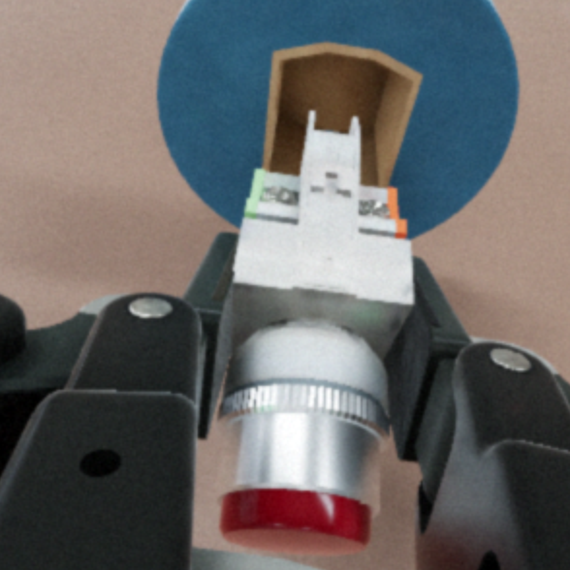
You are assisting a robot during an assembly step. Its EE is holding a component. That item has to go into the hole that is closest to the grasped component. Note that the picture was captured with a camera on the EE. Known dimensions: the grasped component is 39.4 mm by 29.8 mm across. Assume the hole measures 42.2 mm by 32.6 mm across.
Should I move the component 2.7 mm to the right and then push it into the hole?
No. Swing the component's rear end 6.4° toward the viewer, pivoting on its leading end. Then make that move, and slide it straight in.
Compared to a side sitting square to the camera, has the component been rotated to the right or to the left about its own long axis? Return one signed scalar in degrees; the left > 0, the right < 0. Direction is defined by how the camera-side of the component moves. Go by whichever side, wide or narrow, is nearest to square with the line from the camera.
-5.1
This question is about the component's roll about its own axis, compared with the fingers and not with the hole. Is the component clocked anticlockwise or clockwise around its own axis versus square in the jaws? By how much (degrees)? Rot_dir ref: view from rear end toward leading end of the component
anticlockwise, 0.3°
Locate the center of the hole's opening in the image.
(334, 133)
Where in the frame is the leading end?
(323, 167)
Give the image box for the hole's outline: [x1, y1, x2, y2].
[268, 52, 413, 196]
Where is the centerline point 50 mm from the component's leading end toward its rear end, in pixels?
(308, 353)
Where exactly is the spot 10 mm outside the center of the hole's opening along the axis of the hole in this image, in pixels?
(334, 155)
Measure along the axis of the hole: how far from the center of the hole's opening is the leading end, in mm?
16.5 mm
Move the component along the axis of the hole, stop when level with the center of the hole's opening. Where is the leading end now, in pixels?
(324, 129)
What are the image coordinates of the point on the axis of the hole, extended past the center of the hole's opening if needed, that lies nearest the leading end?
(334, 171)
